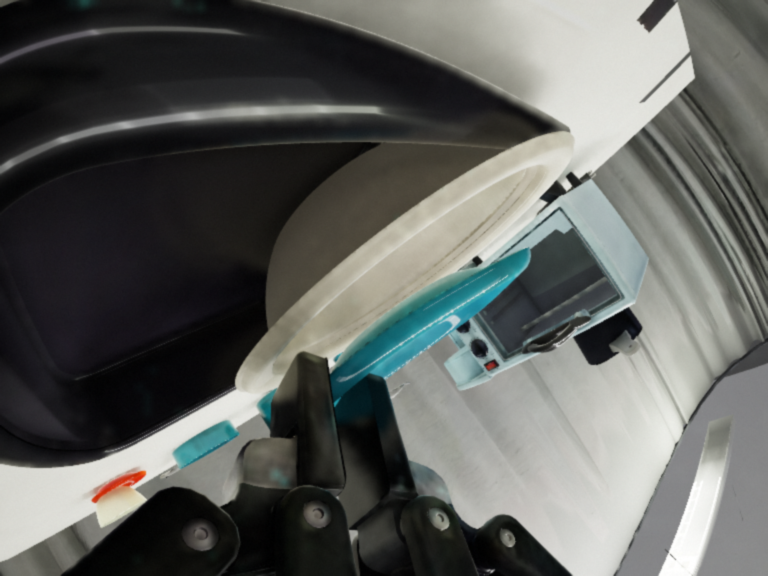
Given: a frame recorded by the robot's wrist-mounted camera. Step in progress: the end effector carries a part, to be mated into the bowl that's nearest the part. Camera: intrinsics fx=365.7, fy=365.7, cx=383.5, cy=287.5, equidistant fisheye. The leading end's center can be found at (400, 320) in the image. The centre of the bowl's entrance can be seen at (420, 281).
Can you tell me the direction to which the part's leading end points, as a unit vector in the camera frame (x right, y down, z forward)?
[-0.57, -0.78, 0.26]
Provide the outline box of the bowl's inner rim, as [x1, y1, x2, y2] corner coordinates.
[267, 159, 558, 382]
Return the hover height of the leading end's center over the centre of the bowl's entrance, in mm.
8.9 mm
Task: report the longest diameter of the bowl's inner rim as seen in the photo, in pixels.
362 px
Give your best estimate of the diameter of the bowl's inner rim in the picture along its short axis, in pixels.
51 px
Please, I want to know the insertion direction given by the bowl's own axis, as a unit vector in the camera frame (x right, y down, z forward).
[-0.58, -0.80, 0.16]
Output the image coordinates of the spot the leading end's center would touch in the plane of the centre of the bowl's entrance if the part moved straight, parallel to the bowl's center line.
(386, 300)
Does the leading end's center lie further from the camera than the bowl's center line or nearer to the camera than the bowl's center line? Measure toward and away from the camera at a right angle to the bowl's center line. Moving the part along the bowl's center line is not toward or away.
nearer
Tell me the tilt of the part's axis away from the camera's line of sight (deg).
80.8°
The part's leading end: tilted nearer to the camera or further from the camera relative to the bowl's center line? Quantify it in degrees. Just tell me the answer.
further, 5.9°
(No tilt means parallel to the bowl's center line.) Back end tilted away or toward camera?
toward
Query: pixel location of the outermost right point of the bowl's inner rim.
(549, 184)
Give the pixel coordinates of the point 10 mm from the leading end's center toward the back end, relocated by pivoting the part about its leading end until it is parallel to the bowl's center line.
(417, 342)
